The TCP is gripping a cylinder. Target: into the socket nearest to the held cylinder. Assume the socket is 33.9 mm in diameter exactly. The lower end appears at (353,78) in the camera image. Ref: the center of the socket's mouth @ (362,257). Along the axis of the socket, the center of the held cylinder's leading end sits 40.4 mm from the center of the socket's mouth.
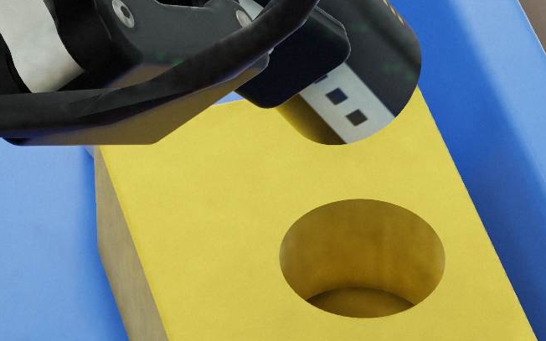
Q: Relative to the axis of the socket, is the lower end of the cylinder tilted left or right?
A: Right
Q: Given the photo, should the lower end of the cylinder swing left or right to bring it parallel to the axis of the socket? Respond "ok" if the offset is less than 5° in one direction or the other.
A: Left
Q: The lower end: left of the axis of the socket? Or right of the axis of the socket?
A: Left
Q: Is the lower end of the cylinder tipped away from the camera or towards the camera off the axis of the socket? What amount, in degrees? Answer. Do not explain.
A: Away, 18°
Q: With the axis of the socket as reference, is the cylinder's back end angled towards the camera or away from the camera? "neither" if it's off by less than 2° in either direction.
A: Towards
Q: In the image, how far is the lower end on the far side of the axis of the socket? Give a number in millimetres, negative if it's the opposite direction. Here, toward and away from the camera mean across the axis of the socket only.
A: 10
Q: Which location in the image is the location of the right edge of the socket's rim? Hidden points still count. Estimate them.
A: (445,260)
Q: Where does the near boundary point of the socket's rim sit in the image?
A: (359,318)
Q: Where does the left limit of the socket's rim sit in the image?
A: (279,254)
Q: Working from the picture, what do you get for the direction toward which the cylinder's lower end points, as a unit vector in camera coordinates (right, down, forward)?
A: [0.47, 0.42, 0.78]
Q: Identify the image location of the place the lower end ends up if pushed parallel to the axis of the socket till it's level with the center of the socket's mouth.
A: (347,222)
